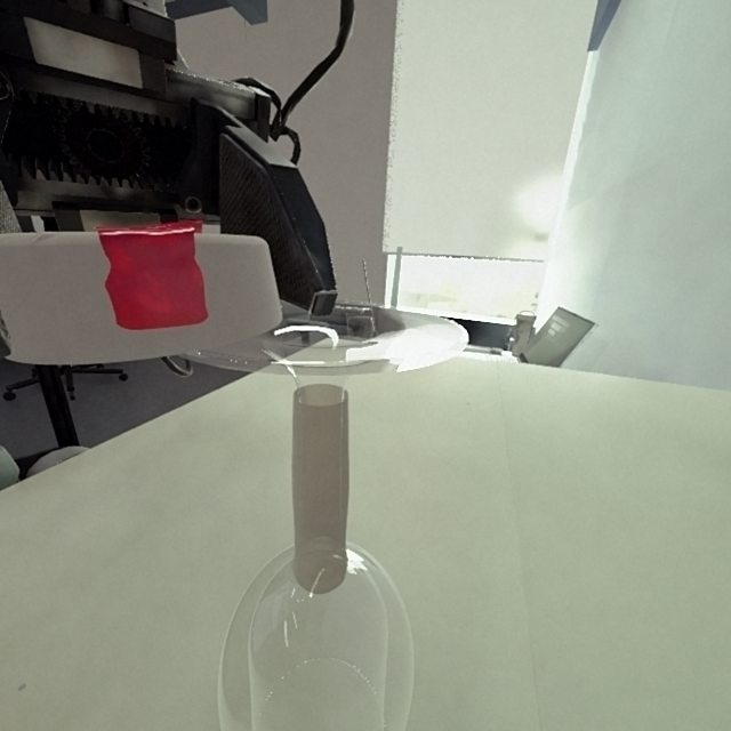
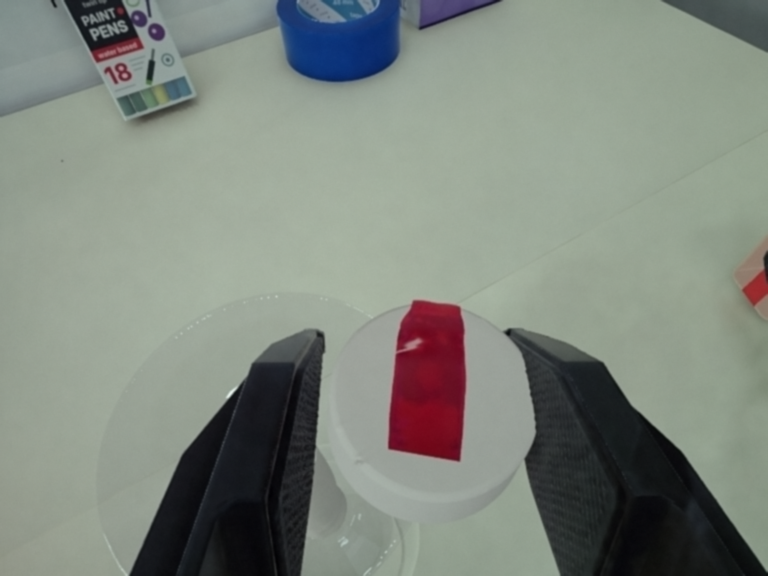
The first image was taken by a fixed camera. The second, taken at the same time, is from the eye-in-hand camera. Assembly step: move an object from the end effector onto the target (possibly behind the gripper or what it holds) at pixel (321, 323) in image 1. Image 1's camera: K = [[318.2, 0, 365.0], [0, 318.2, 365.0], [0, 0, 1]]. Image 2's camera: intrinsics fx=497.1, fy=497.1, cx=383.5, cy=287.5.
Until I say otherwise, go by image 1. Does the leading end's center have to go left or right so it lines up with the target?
right
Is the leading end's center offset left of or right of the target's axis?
left
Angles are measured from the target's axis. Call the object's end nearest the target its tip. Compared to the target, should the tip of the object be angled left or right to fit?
Left.
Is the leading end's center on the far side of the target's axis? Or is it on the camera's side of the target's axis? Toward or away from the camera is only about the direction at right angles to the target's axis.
camera's side
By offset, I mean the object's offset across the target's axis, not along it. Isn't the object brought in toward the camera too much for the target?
Yes
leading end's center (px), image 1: (166, 326)
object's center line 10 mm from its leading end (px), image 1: (152, 268)
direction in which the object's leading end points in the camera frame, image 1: [0.01, 0.94, 0.34]
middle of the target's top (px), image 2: (268, 428)
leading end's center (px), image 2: (426, 416)
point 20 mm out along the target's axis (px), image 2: (242, 389)
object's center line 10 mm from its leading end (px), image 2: (431, 398)
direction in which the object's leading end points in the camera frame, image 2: [-0.03, 0.56, 0.83]
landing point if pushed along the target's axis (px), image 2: (426, 420)
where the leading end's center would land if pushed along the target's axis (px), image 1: (168, 339)
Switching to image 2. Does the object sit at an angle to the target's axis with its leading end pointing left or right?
left
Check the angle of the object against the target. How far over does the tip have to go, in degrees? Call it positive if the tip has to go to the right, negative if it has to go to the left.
+3°
